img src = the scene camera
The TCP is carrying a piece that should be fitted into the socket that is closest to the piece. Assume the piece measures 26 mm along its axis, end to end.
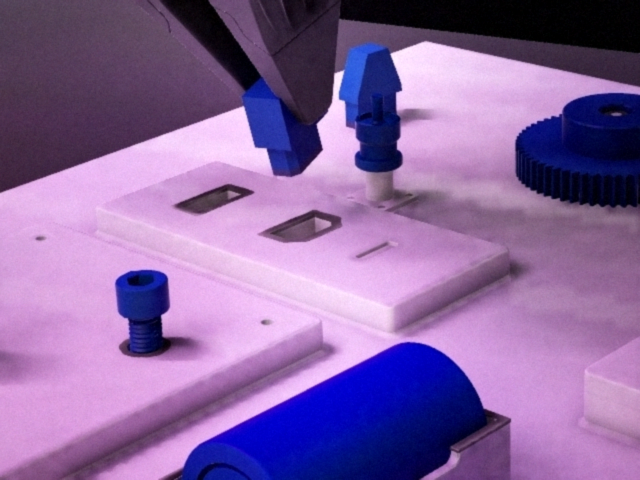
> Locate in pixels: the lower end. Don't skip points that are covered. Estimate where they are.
(300, 160)

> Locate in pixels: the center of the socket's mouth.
(304, 227)

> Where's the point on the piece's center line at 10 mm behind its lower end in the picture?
(292, 130)

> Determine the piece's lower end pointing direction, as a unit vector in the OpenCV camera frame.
[0.21, 0.82, 0.53]

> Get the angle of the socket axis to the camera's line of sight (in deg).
68

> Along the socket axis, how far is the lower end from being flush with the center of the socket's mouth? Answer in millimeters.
19 mm

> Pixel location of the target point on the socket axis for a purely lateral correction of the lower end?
(301, 162)

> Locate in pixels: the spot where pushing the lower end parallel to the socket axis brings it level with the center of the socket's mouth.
(303, 225)

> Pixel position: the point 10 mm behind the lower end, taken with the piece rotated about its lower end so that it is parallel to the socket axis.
(298, 126)

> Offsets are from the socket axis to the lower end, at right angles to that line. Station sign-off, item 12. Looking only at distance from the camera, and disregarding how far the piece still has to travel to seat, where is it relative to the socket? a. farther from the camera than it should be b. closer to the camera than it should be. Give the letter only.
a

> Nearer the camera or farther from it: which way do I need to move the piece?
Nearer the camera.

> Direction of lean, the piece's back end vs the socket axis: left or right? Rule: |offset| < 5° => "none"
left

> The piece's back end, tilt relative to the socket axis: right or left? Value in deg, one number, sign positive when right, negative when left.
-10

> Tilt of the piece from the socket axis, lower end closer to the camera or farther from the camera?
farther

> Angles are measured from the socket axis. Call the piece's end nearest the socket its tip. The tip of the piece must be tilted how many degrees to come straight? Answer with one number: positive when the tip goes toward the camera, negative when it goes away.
+10°
